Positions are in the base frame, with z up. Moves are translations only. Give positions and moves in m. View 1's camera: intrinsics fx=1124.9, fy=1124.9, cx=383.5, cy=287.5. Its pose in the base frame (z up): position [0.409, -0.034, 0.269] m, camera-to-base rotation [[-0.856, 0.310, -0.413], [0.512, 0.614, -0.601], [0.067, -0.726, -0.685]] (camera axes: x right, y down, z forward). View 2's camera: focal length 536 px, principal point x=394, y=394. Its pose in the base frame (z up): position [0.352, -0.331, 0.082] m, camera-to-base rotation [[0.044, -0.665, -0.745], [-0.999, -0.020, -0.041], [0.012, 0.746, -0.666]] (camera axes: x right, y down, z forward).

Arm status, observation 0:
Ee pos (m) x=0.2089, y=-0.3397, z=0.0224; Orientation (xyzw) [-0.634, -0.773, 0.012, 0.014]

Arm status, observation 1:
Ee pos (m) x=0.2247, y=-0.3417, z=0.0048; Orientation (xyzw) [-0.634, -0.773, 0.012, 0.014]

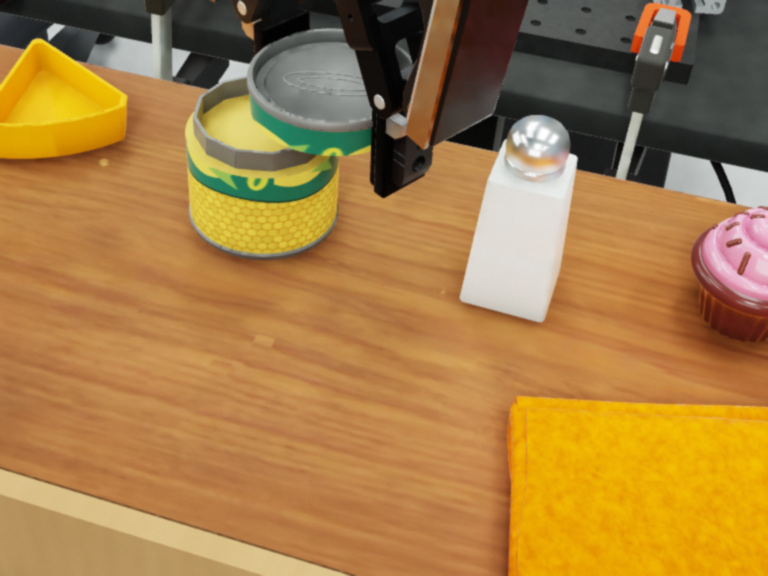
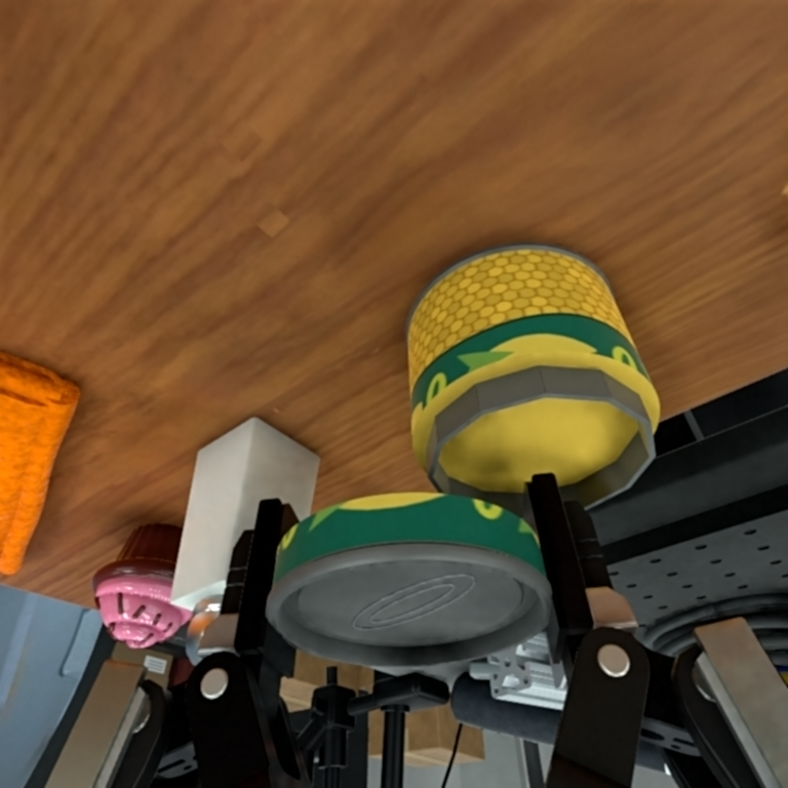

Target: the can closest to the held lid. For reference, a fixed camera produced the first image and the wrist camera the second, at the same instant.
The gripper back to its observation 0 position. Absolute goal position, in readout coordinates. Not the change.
x=0.2089, y=-0.3397, z=0.0224
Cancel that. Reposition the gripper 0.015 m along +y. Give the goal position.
x=0.2247, y=-0.3267, z=0.0048
